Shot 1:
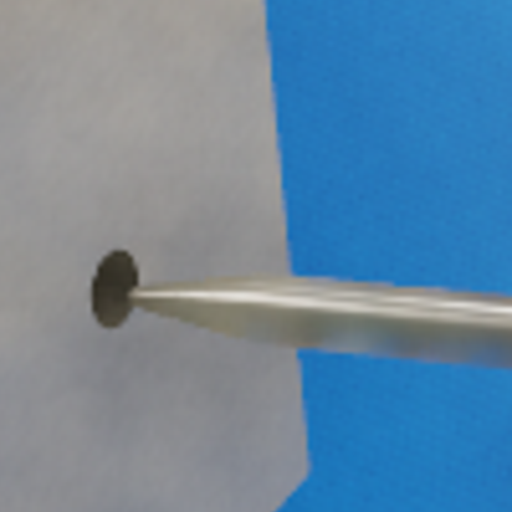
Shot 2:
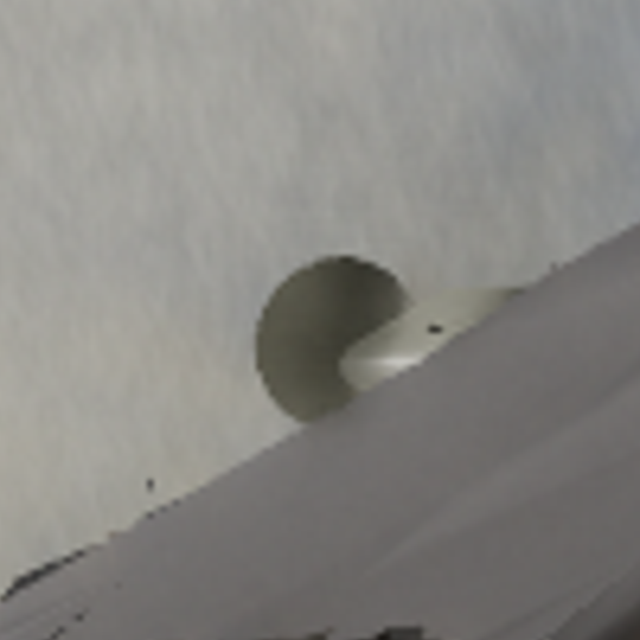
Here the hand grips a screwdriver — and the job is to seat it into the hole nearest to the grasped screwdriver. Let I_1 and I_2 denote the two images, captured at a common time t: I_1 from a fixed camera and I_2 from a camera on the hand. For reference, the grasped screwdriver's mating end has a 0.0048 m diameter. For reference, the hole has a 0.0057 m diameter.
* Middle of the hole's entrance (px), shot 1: [115, 289]
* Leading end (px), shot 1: [134, 296]
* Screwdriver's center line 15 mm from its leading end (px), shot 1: [343, 317]
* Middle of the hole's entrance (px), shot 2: [337, 343]
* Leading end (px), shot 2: [360, 365]
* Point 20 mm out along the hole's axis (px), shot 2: [553, 482]
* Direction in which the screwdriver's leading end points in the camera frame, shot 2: [-0.37, -0.01, 0.93]
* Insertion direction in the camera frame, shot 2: [-0.33, -0.21, 0.92]
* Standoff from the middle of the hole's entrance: 2 mm
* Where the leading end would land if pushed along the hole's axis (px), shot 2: [342, 353]
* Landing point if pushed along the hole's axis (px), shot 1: [112, 293]
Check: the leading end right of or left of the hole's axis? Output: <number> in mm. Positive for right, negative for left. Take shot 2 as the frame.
0
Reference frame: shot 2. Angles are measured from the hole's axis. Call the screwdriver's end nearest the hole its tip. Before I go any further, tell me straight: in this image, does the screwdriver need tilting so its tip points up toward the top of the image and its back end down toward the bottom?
Yes
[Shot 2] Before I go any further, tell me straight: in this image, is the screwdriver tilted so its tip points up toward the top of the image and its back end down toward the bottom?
No
